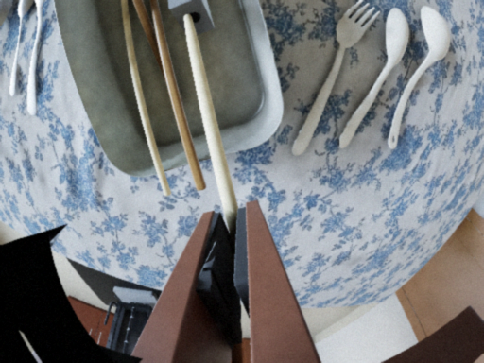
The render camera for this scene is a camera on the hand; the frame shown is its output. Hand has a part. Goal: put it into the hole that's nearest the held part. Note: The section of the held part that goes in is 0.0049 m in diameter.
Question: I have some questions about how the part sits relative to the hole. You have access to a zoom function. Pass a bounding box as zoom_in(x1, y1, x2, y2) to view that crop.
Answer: zoom_in(110, 0, 210, 100)
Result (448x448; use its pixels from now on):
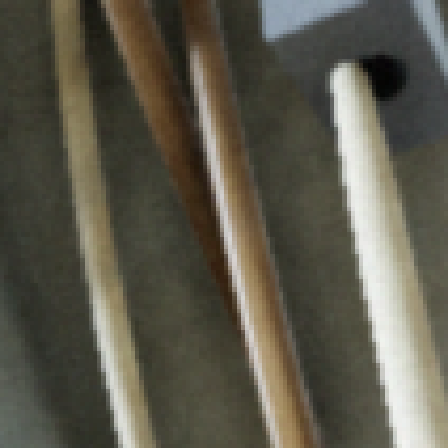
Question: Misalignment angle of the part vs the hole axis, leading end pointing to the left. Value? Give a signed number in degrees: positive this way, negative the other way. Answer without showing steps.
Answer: 0
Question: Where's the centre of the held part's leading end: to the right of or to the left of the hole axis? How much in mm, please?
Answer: Left, 3 mm
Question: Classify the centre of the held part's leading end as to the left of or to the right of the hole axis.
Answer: Left
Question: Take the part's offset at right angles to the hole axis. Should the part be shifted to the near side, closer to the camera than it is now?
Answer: No
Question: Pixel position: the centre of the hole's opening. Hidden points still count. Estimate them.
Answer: (375, 79)
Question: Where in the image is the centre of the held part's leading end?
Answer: (347, 71)
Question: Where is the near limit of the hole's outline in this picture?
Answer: (370, 56)
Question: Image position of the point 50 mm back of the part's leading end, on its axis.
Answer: (422, 427)
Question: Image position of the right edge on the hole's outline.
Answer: (409, 72)
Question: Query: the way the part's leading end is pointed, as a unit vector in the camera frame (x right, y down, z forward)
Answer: [-0.24, -0.97, 0.04]
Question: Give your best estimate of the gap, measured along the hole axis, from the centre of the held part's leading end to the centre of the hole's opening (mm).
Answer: 1 mm
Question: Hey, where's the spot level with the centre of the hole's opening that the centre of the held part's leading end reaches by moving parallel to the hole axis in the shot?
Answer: (346, 66)
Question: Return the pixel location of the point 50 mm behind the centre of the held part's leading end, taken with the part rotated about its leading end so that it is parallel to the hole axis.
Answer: (419, 428)
